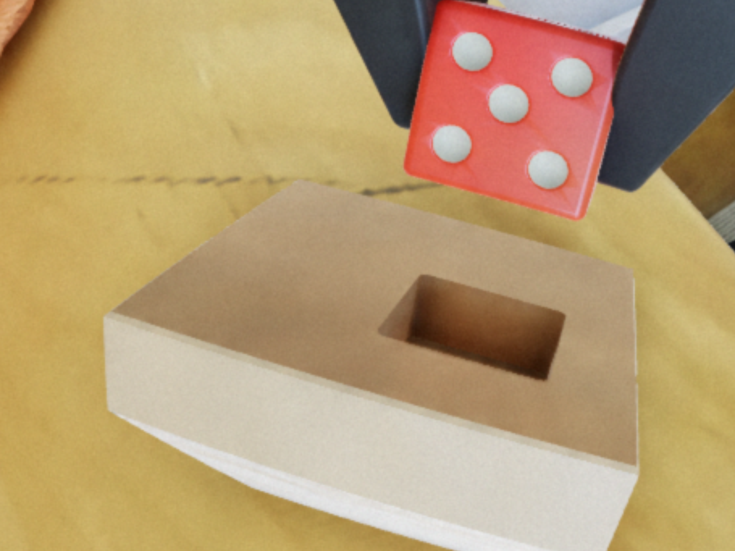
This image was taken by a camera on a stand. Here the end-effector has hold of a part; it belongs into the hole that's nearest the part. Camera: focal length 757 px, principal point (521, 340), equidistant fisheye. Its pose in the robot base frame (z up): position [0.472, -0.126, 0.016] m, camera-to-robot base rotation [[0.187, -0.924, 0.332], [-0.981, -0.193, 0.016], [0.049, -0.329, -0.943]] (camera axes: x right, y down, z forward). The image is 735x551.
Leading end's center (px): (506, 181)
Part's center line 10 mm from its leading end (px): (534, 73)
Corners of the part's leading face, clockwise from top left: (399, 175), (440, 146), (594, 188), (587, 227)
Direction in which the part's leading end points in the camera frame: [-0.24, 0.87, 0.43]
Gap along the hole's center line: 19.5 mm
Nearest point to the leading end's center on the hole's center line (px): (520, 156)
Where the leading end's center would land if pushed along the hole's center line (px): (460, 366)
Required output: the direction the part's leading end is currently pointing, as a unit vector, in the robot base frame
[-0.71, 0.08, -0.70]
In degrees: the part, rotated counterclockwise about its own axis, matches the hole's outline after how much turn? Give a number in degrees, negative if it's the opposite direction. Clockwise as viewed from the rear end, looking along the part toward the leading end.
1
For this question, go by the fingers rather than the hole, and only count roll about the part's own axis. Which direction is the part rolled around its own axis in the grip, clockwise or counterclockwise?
Counterclockwise
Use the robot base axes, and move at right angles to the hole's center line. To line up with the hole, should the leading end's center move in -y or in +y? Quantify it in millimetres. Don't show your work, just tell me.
-y, 0.2 mm
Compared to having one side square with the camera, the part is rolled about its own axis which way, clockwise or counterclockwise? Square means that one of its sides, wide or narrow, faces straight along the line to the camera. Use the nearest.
Clockwise
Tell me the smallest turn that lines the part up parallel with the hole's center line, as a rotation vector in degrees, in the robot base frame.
[0, -2, 0]
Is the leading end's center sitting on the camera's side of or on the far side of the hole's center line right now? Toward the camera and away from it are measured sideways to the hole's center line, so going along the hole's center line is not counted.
Camera's side
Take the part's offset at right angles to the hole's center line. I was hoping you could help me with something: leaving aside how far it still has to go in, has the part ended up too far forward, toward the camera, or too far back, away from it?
forward
